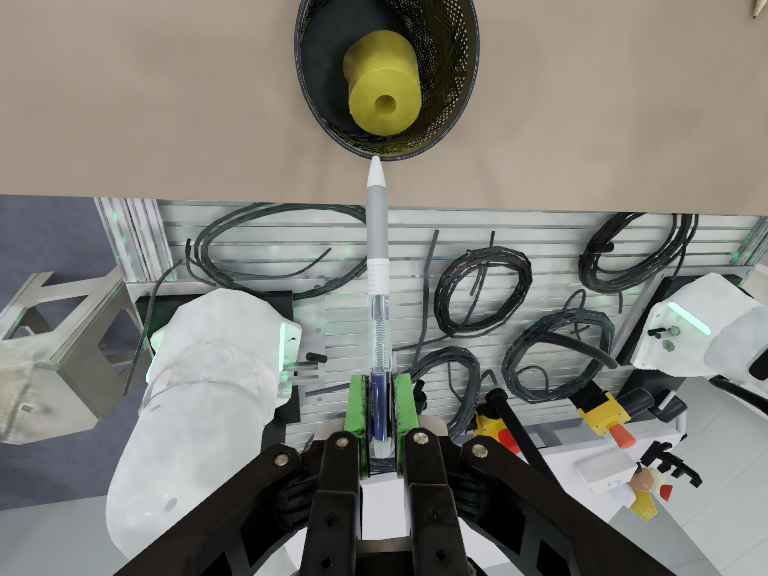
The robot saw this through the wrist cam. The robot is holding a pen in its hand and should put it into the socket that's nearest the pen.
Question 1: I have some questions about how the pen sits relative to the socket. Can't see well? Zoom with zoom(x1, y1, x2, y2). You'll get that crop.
zoom(270, 30, 490, 250)
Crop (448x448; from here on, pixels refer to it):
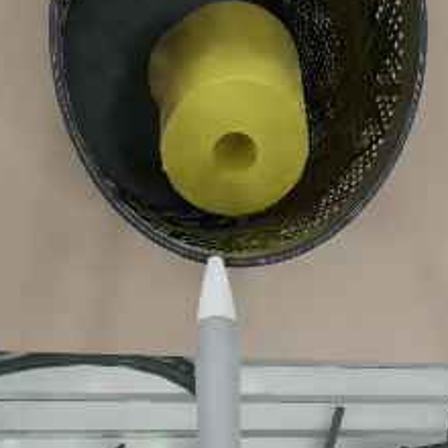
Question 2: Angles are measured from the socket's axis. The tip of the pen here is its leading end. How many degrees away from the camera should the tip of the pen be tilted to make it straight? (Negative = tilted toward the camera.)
23°
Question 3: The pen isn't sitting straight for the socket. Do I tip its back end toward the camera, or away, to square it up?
Toward
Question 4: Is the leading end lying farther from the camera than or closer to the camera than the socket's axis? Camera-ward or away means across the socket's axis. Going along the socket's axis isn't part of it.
closer
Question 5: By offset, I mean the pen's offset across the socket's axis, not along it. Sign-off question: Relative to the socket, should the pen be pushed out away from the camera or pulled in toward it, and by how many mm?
Out away from the camera, 2.8 mm
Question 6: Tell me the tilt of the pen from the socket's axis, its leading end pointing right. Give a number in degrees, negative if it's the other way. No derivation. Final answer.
1
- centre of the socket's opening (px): (234, 153)
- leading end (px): (215, 258)
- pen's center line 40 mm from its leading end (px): (219, 424)
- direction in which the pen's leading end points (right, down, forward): [-0.02, -1.00, 0.04]
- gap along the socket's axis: 41.1 mm
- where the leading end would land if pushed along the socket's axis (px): (211, 145)
